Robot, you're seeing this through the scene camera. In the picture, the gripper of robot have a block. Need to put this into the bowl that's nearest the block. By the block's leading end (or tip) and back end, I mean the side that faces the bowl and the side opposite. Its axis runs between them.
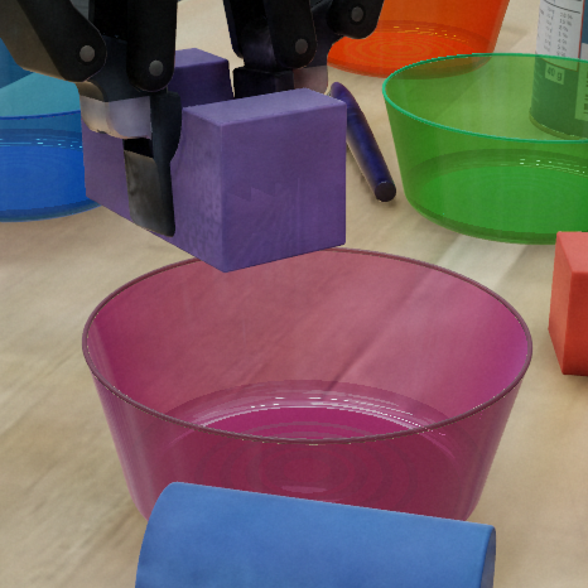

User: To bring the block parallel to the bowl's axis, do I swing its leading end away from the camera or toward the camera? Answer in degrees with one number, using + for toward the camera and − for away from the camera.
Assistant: -3
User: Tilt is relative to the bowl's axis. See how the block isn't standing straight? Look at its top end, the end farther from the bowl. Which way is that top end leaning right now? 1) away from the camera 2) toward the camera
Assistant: 1
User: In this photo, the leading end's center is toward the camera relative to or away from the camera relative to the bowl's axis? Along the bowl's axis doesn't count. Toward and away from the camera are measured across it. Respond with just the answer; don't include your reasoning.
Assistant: Away
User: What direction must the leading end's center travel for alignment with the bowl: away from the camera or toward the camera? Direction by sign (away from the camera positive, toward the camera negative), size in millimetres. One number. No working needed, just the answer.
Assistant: -19.8
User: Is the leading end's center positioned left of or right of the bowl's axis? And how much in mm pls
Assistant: Left, 26.6 mm
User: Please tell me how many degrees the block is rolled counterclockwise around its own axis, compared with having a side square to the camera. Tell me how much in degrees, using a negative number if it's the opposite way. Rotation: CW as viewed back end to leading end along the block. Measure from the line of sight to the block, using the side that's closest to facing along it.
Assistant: +30
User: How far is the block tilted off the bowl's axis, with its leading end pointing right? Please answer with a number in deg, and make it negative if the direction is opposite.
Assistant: +1
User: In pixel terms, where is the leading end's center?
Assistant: [210, 220]
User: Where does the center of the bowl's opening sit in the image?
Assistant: [309, 331]
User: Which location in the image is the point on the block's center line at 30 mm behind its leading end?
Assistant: [207, 113]
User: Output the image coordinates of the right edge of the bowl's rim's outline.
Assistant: [526, 331]
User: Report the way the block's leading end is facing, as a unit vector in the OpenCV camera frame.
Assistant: [-0.02, 0.93, 0.37]
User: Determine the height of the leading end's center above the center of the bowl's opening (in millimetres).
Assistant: 23.5 mm
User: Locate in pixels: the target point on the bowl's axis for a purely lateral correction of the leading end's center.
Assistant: [311, 249]
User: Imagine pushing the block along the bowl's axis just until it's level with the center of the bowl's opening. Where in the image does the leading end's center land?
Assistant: [211, 300]
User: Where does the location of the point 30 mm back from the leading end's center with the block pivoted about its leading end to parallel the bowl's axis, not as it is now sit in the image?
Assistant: [209, 114]
